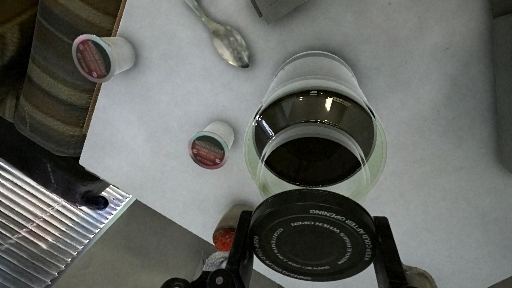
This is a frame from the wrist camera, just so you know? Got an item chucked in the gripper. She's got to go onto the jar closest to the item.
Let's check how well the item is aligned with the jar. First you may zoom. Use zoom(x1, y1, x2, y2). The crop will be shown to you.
zoom(190, 28, 450, 288)
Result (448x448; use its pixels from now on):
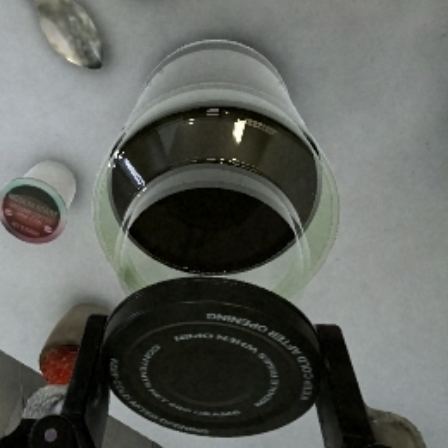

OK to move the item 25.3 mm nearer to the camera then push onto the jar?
No. Tilt the item's tail end 8° nearer to the camera, pivoting on its leading end. Then make that move, and slide it straight on.
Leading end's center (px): (207, 352)
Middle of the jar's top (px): (208, 268)
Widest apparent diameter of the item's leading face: 219 px
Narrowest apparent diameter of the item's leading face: 136 px
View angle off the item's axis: 53°
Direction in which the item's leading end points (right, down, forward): [0.16, -0.57, 0.81]
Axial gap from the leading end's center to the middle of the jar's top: 10.3 mm
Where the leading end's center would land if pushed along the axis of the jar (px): (207, 330)
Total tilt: 8°
